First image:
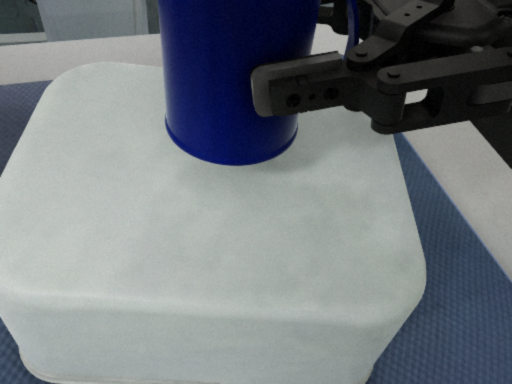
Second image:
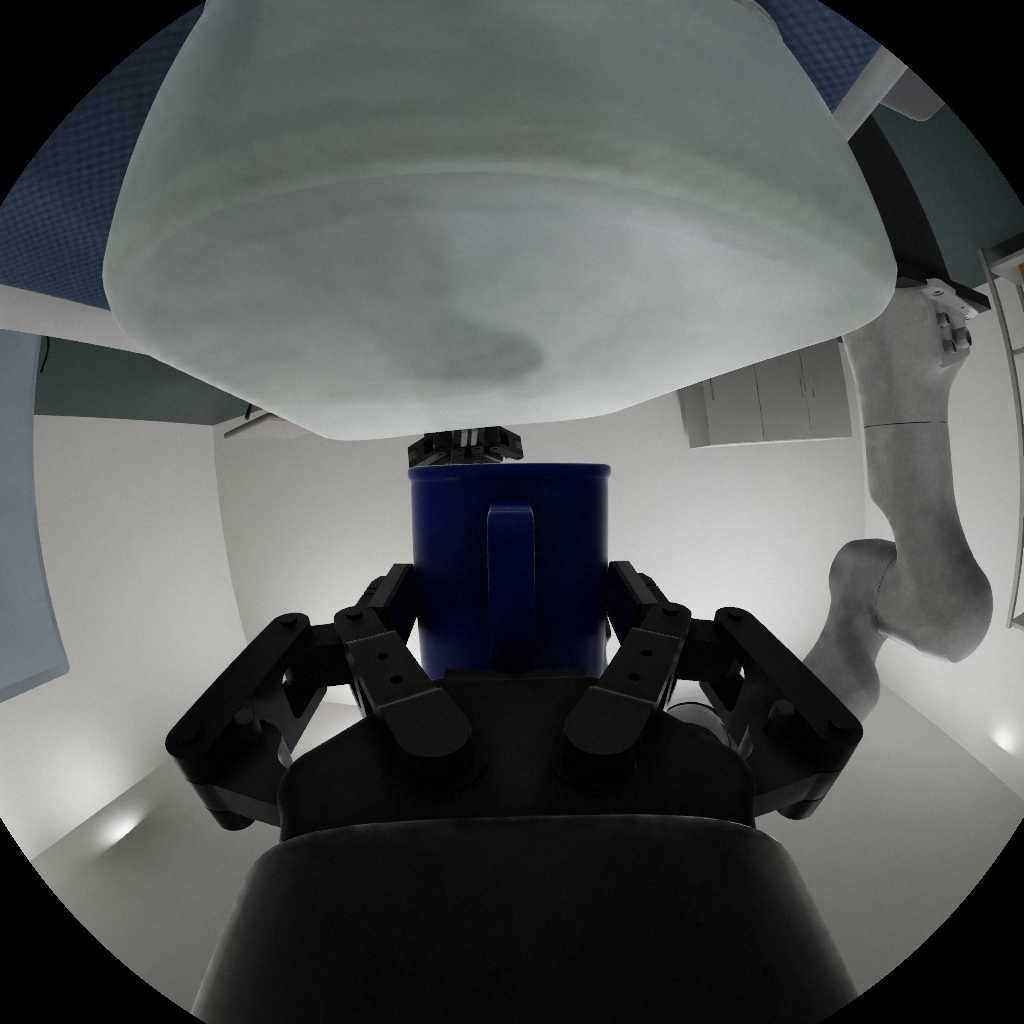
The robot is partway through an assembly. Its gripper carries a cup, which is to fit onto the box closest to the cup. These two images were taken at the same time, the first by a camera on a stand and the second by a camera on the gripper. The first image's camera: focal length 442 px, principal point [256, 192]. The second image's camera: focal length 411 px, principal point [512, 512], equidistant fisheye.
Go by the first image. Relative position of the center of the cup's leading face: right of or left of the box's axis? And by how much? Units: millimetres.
7.1 mm right
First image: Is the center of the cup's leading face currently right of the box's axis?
yes
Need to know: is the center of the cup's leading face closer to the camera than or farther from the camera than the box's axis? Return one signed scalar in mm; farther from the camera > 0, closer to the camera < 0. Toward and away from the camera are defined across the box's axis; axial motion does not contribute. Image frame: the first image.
+2.6
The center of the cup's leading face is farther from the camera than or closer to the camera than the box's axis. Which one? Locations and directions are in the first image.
farther
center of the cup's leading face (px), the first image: [232, 122]
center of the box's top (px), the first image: [216, 161]
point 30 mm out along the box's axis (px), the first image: [219, 124]
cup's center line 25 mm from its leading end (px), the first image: [234, 83]
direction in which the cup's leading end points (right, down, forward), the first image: [-0.09, 0.70, 0.71]
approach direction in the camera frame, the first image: [-0.11, 0.63, 0.77]
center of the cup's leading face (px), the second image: [509, 465]
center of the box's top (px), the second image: [504, 390]
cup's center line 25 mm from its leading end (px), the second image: [510, 533]
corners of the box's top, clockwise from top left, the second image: [40, 310], [925, 316], [597, 419], [339, 445]
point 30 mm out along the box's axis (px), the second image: [512, 467]
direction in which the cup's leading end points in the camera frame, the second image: [-0.01, -1.00, -0.10]
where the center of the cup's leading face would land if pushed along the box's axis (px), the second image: [500, 386]
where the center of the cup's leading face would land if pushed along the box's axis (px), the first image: [228, 159]
